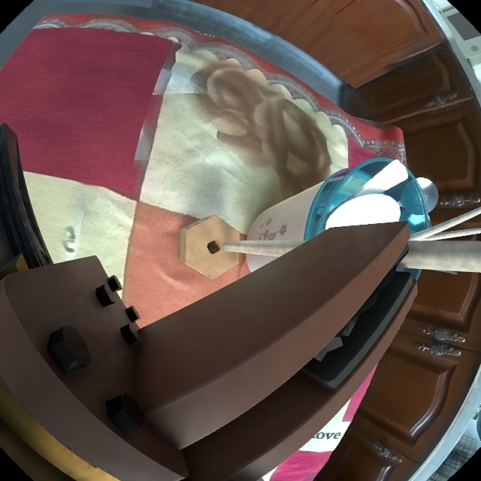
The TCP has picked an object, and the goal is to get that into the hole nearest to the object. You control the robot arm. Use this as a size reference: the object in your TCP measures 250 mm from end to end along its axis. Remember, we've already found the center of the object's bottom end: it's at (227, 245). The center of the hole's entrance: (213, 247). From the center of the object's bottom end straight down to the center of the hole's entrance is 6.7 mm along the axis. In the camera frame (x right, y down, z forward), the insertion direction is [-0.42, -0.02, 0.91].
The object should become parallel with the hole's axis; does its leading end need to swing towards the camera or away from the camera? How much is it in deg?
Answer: Towards, 1 degree
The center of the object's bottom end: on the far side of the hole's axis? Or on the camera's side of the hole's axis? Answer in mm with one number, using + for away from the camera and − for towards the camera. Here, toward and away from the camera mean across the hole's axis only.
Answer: 8.6
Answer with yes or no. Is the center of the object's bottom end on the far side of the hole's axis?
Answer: Yes
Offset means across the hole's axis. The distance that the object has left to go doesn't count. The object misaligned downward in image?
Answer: No
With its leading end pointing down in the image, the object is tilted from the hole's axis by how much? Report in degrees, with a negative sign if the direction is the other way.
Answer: 1
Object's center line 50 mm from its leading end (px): (258, 247)
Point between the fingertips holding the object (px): (371, 259)
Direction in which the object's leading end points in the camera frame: [-0.40, 0.00, 0.92]
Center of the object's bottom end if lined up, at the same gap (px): (216, 247)
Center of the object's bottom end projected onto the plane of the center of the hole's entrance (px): (224, 245)
